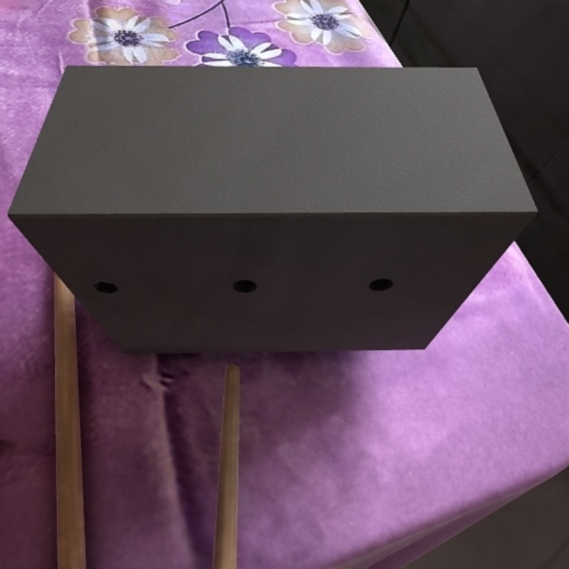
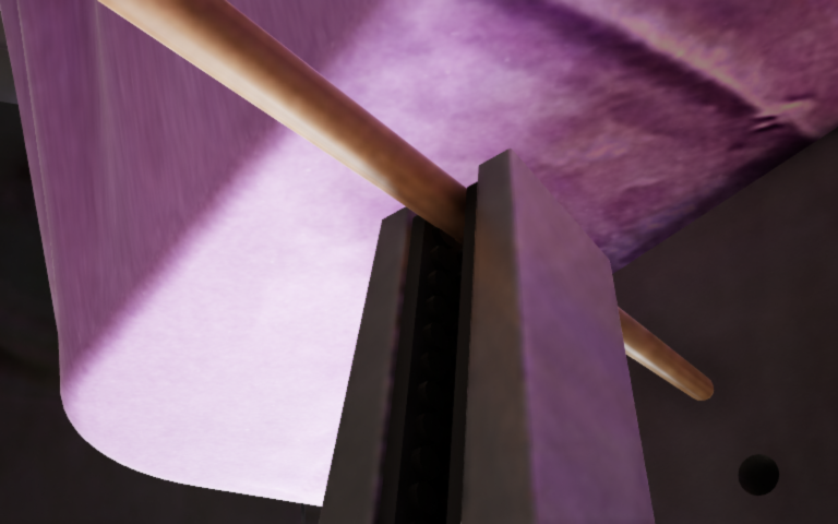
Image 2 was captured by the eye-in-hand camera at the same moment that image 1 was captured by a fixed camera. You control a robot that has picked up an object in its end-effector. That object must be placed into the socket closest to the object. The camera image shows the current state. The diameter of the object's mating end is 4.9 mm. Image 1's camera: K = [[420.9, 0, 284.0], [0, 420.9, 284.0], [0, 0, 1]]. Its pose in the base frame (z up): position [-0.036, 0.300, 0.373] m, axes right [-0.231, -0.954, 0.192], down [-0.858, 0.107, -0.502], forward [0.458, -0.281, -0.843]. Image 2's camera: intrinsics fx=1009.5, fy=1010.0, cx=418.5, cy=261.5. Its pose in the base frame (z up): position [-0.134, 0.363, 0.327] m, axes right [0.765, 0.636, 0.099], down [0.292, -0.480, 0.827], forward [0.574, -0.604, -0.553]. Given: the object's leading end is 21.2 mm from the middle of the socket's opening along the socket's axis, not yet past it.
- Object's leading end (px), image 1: [232, 365]
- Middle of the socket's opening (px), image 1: [244, 286]
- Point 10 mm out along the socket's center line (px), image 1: [243, 317]
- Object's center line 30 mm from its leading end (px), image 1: [228, 481]
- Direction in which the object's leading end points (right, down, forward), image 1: [-0.02, -0.86, 0.50]
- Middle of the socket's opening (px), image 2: [758, 474]
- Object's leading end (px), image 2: [705, 391]
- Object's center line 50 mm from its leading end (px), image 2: [543, 273]
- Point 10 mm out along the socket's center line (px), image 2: [735, 460]
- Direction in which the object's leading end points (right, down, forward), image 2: [0.61, 0.39, 0.69]
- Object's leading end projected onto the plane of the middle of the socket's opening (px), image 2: [755, 427]
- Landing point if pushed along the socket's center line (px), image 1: [235, 299]

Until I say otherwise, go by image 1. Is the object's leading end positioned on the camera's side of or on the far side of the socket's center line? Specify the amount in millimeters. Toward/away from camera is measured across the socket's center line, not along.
Far side, 8 mm

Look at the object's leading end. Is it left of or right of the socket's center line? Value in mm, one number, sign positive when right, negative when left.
-3

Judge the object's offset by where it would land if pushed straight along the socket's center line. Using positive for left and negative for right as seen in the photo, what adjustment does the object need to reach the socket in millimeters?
-3 mm

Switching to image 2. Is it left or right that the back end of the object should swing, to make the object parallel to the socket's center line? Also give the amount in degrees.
0°
